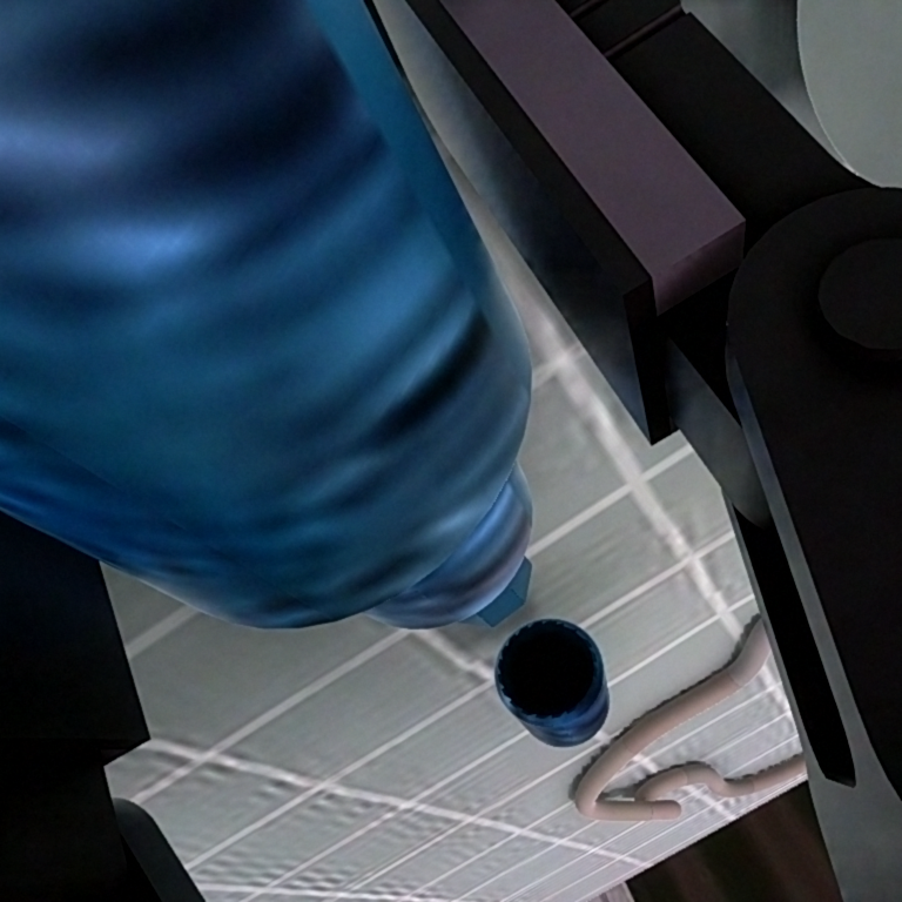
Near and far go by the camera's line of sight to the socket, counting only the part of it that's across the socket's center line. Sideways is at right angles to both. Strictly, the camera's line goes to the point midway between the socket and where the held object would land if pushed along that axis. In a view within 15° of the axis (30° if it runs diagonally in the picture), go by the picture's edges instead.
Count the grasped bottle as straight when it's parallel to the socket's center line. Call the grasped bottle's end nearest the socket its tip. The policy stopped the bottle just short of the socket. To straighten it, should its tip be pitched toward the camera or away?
Its tip should be pitched toward the camera.

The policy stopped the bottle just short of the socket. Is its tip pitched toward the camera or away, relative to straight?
Its tip is pitched away from the camera.

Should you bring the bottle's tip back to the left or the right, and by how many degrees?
The left, 7°

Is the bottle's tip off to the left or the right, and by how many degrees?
The right, 7°

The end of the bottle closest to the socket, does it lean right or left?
It leans right.

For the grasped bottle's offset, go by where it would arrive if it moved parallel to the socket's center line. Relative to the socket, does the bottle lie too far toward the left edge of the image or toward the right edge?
It lies too far toward the left edge.

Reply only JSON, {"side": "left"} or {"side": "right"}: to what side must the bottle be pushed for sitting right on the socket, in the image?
{"side": "right"}

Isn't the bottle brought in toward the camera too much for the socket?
No

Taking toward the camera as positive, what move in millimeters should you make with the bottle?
4.2 mm

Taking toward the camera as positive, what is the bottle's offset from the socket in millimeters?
-4.2 mm
